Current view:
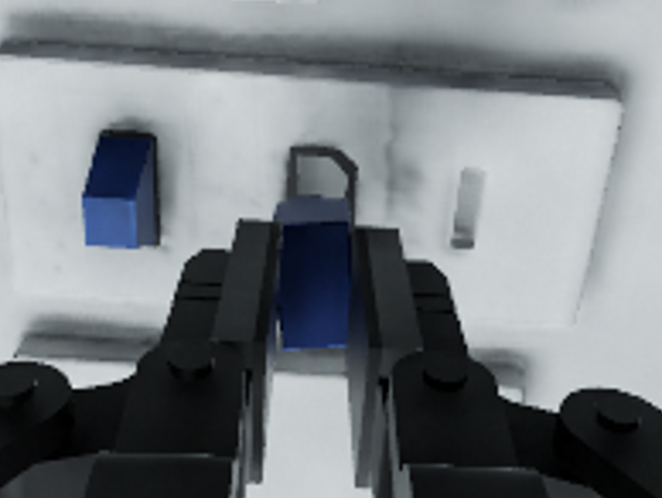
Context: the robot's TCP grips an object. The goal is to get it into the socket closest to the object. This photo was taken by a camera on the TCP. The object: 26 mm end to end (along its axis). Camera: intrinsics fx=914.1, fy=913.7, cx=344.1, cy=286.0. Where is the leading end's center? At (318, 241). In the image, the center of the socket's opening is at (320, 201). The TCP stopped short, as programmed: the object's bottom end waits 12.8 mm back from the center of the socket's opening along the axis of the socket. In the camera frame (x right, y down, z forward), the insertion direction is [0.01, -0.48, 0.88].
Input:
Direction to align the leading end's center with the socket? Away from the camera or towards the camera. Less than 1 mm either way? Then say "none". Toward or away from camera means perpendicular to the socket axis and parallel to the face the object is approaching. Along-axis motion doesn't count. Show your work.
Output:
Leading end at (318, 241), socket at (320, 201)
Gap along the axis ≈ 12.8 mm
Pushed straight in, it lands at (320, 212)
Its miss has a component of 11.0 px away from the camera
Scale that way ≈ 4.72 px/mm
Offset = 11.0 / 4.72 = 2.3 mm
Answer: towards

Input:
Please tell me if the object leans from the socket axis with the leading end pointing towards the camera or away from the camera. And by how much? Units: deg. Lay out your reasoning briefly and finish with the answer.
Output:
If it were straight, the object would be seen about 26° from end-on
It's seen about 17° from end-on
Its rear end leans 26 - 17 = 9° towards the camera, so its leading end points away from the camera
Answer: away, 9 deg
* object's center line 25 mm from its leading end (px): (314, 286)
